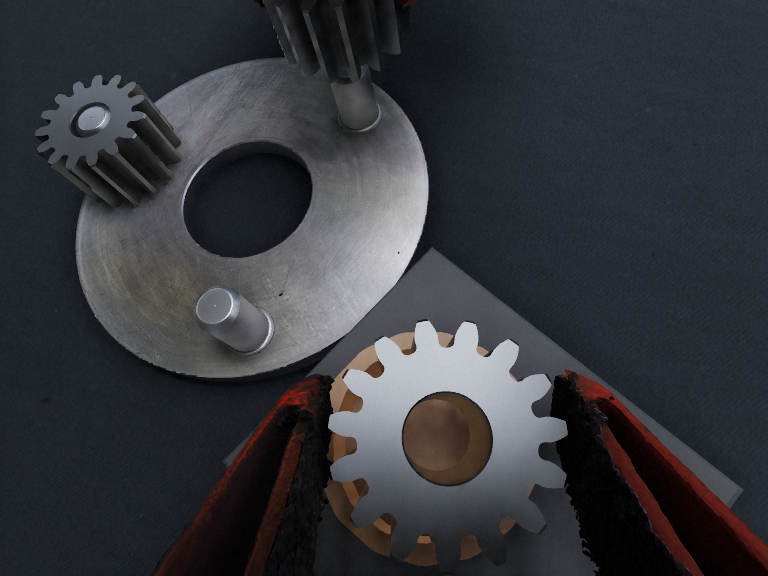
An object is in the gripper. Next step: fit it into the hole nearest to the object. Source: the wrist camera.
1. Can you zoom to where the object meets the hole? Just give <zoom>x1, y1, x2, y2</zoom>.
<zoom>250, 156, 670, 576</zoom>
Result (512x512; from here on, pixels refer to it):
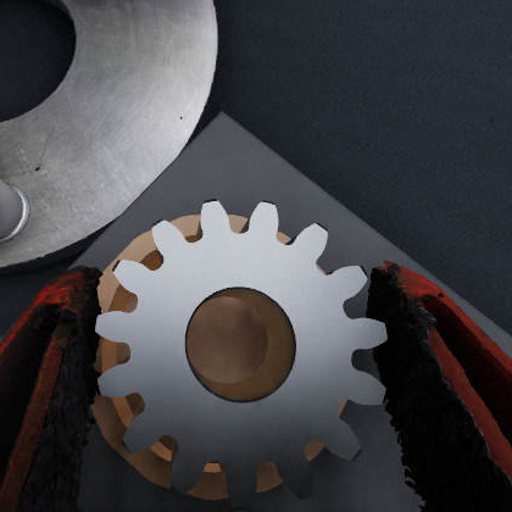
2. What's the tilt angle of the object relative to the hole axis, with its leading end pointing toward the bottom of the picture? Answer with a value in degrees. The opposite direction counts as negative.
-6
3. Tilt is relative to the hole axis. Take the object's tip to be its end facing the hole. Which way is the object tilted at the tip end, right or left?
Left
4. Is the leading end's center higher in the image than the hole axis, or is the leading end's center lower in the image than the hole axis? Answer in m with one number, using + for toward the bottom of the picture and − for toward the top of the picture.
0.0002
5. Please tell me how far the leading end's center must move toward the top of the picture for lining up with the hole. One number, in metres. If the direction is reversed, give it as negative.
0.0002
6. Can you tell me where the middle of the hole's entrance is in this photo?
(211, 344)
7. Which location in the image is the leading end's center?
(225, 339)
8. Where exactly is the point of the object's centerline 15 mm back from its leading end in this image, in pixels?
(233, 341)
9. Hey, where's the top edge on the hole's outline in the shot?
(208, 233)
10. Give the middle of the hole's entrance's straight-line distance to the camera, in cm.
12.9 cm
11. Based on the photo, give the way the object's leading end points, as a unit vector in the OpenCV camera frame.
[0.02, 0.27, 0.96]
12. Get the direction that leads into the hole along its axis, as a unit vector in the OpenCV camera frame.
[0.13, 0.36, 0.92]
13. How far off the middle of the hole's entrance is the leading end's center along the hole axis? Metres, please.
Hard to tell from nearly end-on: probably 0.0070 to 0.0200 m. A look from the side would help.
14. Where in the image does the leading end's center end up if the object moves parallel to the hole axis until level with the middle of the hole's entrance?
(228, 345)
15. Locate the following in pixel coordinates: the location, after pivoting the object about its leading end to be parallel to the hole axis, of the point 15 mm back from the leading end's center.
(222, 331)
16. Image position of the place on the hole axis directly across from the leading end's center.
(206, 338)
